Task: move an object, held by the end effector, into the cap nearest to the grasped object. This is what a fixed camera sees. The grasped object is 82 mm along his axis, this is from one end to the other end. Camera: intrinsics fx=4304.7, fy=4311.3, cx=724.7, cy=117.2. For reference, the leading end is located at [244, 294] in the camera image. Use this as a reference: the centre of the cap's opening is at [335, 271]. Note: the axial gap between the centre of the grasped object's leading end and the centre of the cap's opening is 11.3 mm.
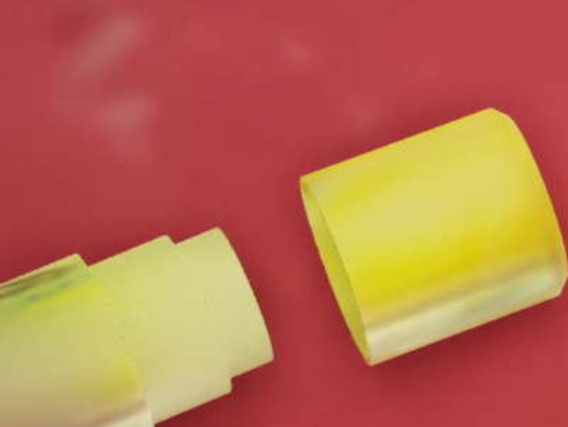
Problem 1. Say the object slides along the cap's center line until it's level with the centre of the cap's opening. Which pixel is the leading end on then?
[333, 261]

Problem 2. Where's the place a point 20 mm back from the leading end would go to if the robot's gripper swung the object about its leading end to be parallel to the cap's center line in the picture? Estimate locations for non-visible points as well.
[84, 352]

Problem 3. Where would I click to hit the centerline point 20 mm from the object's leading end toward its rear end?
[87, 359]

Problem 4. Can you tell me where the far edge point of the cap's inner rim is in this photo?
[327, 274]

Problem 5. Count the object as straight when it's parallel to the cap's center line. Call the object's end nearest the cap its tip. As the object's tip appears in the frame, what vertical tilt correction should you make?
Tip tilted down

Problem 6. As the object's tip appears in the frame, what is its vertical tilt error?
Tip tilted up

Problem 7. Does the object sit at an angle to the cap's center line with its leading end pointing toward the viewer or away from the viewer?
away

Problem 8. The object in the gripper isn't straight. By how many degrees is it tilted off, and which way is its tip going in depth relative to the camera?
2°, tip away from the camera

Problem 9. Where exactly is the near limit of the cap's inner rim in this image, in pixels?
[344, 268]

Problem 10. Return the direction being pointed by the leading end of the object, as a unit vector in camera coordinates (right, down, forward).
[0.90, -0.37, 0.23]
